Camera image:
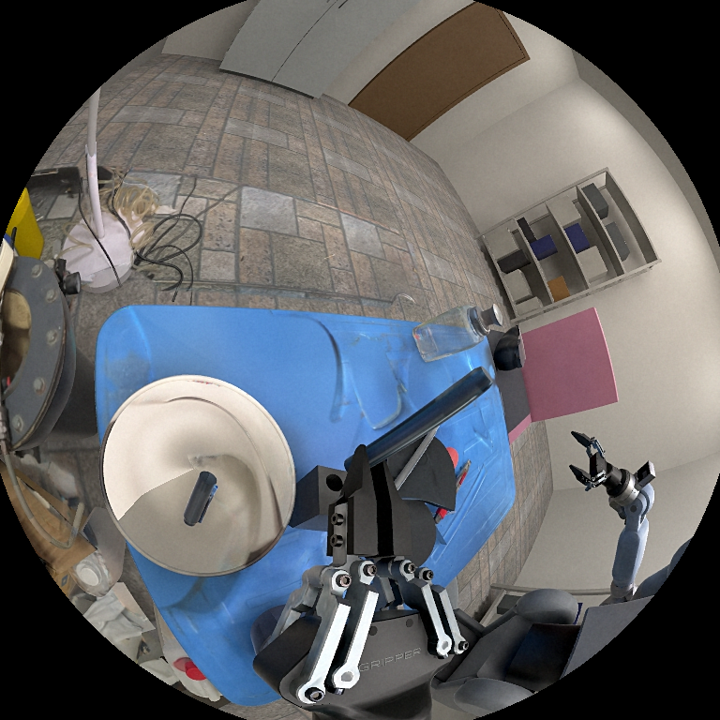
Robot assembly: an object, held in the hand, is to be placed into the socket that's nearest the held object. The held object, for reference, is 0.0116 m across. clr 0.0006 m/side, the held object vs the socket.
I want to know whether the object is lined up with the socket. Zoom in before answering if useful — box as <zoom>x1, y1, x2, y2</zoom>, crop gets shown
<zoom>270, 420, 390, 540</zoom>
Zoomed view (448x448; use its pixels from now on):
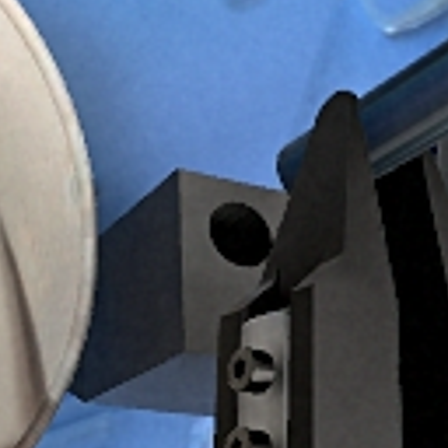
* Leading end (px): (307, 175)
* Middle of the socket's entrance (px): (241, 234)
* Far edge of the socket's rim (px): (263, 217)
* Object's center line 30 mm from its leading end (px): (441, 93)
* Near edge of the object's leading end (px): (285, 191)
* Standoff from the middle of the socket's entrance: 27.7 mm
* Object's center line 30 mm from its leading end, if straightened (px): (427, 82)
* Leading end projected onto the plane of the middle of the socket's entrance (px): (220, 237)

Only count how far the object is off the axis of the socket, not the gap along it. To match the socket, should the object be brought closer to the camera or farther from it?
Farther

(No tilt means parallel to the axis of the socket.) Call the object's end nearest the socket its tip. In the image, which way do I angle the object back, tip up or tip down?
Tip down
